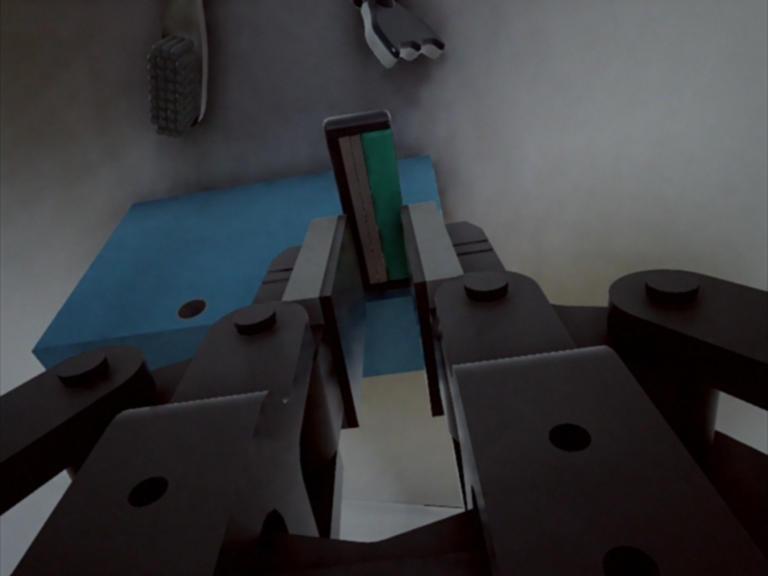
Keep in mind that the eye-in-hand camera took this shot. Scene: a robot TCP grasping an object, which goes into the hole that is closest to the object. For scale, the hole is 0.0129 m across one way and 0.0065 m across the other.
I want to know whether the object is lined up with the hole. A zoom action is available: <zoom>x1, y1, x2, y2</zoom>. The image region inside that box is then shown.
<zoom>220, 10, 530, 320</zoom>
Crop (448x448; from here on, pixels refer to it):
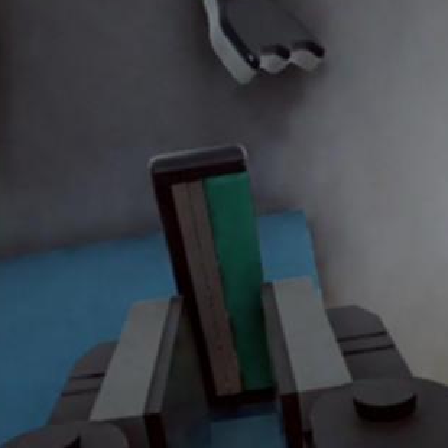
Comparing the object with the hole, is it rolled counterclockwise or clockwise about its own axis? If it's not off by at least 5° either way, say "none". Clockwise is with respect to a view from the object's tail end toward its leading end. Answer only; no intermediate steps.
none
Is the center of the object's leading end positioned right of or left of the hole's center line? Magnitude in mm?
Left, 2.6 mm
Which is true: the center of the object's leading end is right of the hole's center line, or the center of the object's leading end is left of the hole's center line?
Left
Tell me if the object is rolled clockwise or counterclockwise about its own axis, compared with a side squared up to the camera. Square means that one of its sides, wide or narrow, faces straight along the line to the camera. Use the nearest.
Clockwise
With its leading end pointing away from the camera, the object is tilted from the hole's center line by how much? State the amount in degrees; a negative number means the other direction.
7
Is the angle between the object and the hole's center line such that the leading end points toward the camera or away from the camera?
Away
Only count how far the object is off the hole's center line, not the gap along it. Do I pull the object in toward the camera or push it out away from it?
Push it out away from the camera, 1.4 mm.
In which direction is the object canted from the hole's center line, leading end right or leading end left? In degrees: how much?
Left, 1°
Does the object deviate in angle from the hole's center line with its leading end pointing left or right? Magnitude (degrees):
Left, 1°
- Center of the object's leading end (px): (241, 393)
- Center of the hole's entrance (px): (258, 389)
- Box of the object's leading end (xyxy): [204, 378, 279, 409]
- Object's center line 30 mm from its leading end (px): (208, 220)
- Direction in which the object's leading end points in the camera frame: [0.14, 0.69, 0.71]
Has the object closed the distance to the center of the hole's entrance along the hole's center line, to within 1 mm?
Yes
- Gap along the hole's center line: 1.0 mm
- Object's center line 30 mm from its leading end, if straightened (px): (202, 206)
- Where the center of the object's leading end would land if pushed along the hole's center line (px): (242, 398)
